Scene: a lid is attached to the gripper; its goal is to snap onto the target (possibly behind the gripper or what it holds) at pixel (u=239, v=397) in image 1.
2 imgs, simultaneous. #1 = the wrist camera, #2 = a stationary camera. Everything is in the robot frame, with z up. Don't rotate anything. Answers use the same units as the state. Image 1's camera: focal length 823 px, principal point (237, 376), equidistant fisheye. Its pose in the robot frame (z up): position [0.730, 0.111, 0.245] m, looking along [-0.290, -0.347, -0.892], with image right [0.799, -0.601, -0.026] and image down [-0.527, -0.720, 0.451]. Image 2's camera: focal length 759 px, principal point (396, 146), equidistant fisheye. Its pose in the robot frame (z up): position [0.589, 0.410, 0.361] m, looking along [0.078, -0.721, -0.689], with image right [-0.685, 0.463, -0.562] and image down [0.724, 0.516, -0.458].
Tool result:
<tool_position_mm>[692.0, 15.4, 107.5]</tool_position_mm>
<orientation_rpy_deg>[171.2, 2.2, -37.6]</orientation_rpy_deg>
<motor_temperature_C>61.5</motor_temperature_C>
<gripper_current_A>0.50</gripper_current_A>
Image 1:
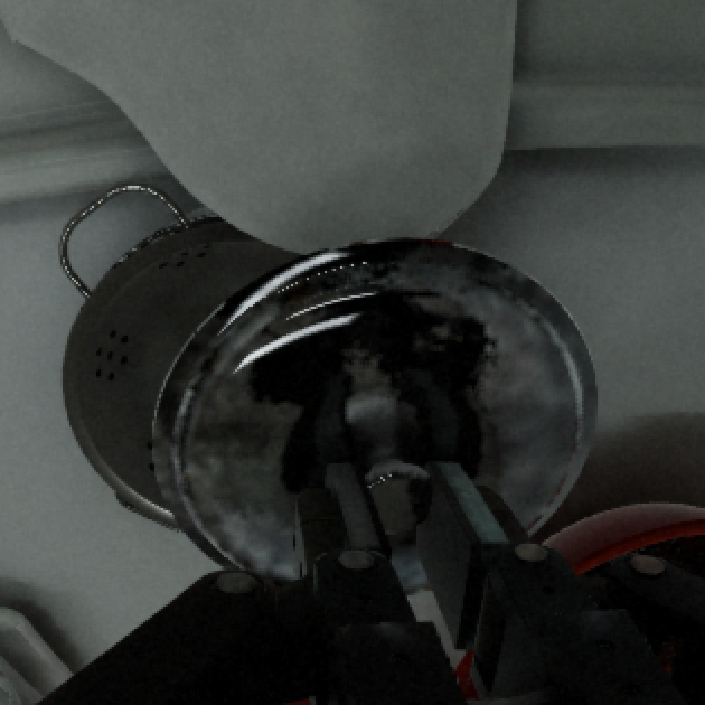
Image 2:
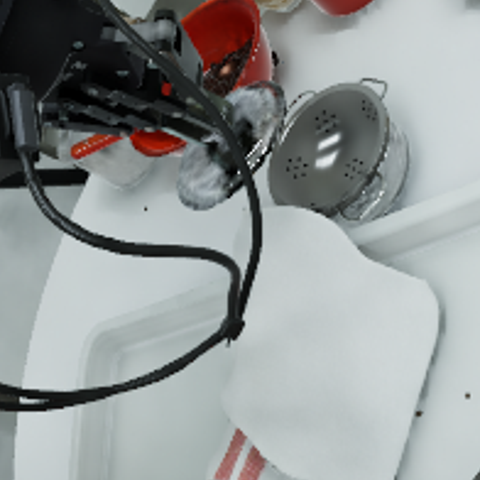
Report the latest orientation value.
[171.2, 2.2, -37.6]
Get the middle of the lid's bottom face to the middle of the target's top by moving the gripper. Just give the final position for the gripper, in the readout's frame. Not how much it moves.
[656.9, 21.1, 54.4]
